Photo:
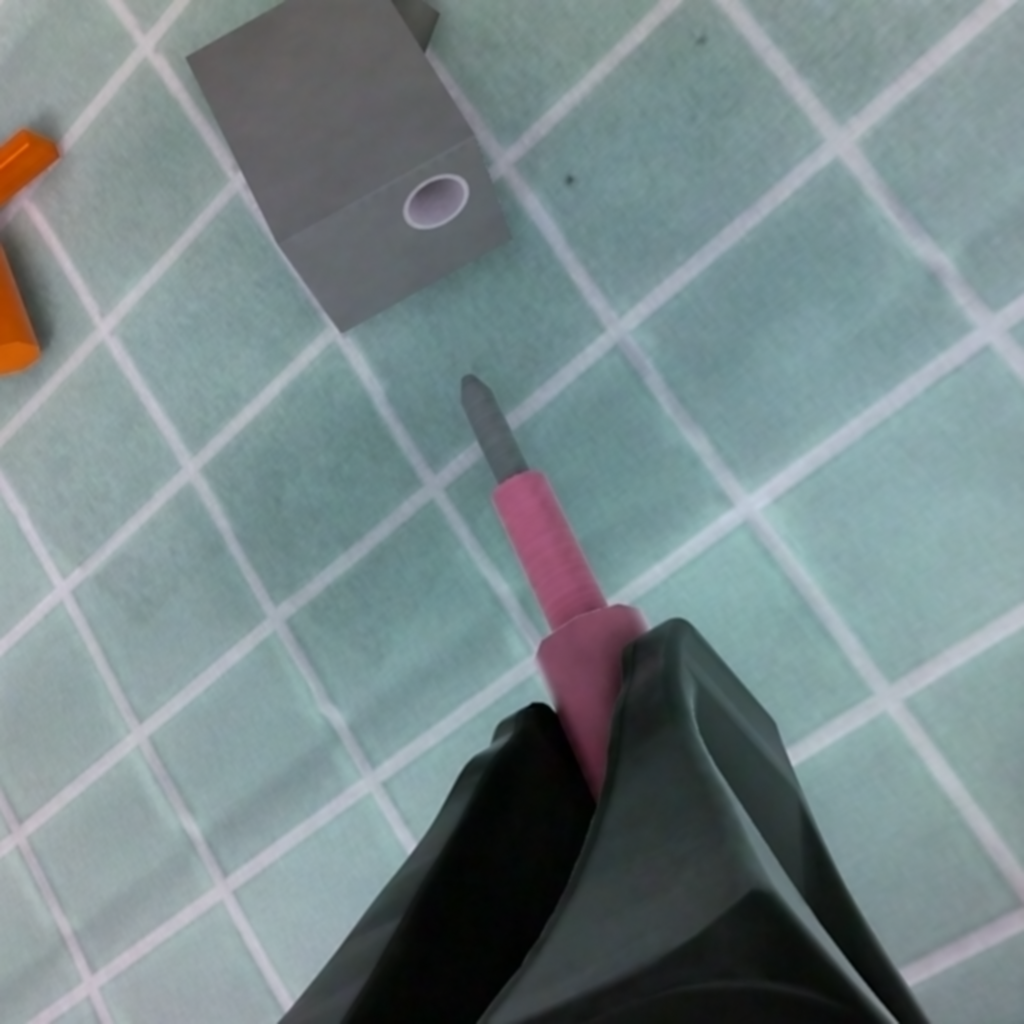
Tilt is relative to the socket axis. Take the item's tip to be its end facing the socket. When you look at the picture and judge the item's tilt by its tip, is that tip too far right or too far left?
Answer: The tip is too far right.
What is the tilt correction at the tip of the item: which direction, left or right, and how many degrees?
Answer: Left, 3°
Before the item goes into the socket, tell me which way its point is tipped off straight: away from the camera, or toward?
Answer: Away
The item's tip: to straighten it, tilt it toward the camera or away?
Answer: Toward, by 2°.
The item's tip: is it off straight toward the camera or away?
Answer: Away, by 2°.
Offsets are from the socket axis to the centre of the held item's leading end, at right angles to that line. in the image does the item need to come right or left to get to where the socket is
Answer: right
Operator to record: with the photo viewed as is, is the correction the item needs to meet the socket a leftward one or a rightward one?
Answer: Rightward
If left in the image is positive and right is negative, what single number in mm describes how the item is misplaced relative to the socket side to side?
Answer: +9 mm
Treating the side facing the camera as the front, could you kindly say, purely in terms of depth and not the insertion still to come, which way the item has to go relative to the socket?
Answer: Toward the back
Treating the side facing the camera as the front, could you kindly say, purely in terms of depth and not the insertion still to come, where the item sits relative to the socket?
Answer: In front of it
